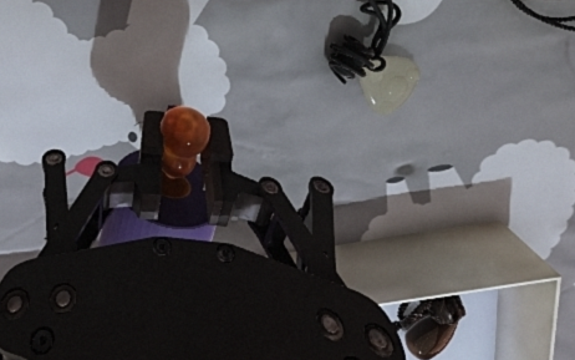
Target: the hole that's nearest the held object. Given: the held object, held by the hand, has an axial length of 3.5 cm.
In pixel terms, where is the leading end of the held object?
(171, 174)

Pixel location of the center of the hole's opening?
(168, 182)

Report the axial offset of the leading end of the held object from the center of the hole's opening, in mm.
2 mm

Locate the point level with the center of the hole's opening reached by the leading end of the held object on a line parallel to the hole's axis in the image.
(170, 178)

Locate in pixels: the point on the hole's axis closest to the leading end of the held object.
(169, 178)

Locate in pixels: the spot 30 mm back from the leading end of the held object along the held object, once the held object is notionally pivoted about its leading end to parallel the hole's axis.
(189, 108)

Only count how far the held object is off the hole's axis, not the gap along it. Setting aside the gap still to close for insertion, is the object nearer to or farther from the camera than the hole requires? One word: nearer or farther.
farther

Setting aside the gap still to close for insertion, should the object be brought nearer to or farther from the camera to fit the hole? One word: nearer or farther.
nearer

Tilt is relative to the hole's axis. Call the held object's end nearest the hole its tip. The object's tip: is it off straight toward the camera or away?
Away, by 20°.
